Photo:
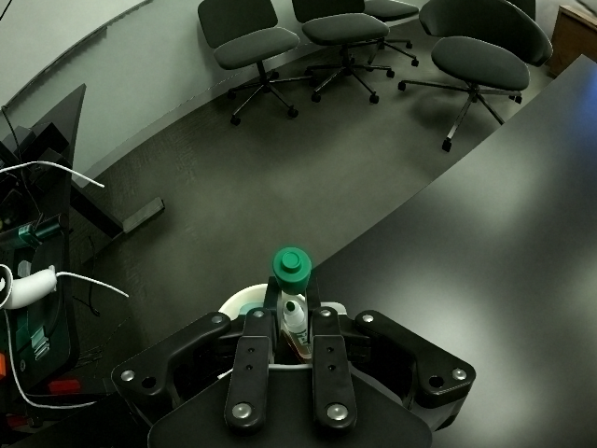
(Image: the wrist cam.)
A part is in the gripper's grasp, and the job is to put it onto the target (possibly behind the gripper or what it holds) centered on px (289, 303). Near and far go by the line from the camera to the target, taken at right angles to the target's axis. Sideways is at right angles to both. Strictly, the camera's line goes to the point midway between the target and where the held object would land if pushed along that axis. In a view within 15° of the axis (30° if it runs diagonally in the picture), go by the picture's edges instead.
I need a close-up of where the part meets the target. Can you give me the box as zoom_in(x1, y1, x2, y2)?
zoom_in(250, 230, 350, 330)
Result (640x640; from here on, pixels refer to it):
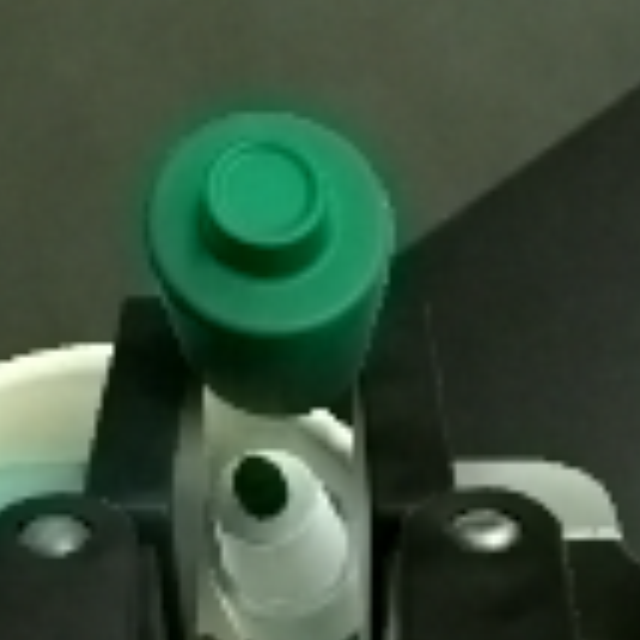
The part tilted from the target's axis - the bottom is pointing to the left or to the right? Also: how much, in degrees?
9 degrees left
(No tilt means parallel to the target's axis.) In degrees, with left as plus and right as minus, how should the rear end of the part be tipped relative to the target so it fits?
+9°
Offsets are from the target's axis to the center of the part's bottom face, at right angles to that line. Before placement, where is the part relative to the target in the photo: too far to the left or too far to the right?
It's too far to the right.
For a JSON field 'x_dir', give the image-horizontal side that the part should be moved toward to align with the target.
left
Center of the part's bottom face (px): [273, 330]
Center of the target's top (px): [252, 470]
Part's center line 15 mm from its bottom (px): [268, 258]
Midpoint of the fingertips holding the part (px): [280, 390]
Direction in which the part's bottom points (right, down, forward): [0.01, 0.56, 0.83]
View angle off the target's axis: 21 degrees
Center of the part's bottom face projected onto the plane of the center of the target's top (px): [328, 427]
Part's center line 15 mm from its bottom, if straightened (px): [236, 262]
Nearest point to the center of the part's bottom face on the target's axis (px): [185, 379]
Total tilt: 10 degrees
